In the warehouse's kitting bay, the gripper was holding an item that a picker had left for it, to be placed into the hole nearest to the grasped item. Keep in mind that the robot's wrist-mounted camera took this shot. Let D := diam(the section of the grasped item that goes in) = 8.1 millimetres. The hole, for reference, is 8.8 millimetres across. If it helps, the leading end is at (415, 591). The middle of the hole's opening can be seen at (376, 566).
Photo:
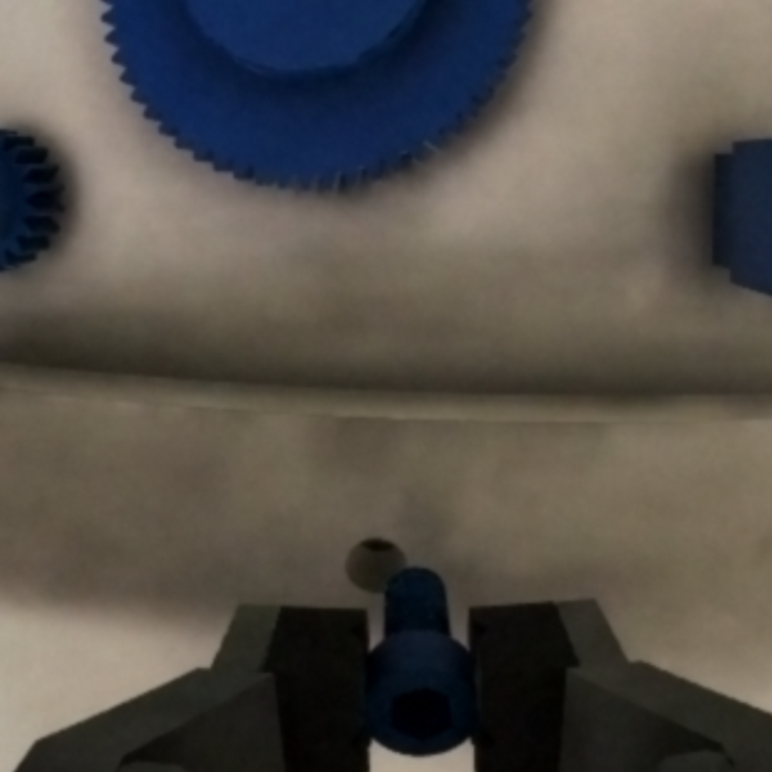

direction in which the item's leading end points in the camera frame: [-0.05, -0.06, 1.00]
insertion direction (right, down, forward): [-0.05, -0.08, 1.00]
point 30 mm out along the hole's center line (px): (369, 689)
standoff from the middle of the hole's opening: 8.2 mm
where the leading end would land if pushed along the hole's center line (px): (413, 563)
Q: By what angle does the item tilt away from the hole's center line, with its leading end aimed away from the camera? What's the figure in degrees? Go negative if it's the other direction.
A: 1.0
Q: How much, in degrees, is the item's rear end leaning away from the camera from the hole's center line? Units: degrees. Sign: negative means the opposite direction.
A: -1.0
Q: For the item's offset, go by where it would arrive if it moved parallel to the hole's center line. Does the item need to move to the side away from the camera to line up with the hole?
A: Yes
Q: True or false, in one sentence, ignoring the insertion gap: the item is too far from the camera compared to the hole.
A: False, it is not too far from the camera.
